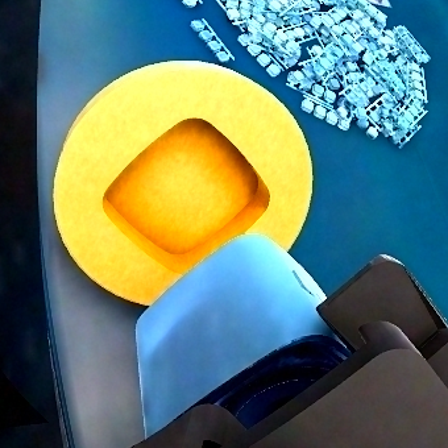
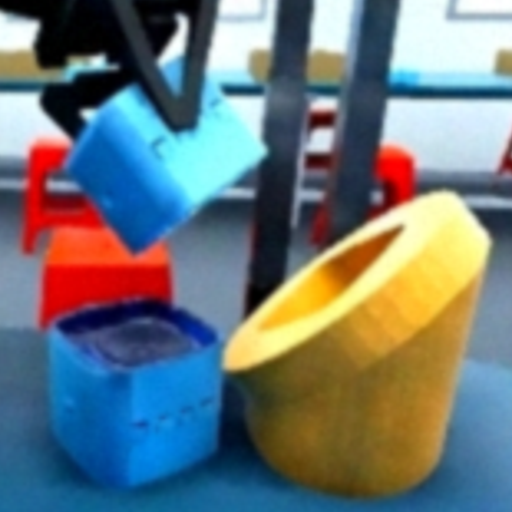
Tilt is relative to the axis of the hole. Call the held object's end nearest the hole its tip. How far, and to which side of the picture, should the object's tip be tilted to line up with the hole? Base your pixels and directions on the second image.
2° to the right
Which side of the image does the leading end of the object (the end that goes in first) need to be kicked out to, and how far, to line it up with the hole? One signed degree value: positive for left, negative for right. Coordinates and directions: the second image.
-2°
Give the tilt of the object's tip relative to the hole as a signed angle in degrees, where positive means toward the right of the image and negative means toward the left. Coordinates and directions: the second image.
-2°
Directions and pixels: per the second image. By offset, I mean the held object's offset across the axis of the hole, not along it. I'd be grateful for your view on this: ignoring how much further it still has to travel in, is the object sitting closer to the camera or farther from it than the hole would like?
closer
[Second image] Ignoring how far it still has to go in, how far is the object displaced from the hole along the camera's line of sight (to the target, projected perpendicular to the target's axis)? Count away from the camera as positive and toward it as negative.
-6.7 mm
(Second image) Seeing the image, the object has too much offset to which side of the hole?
The left
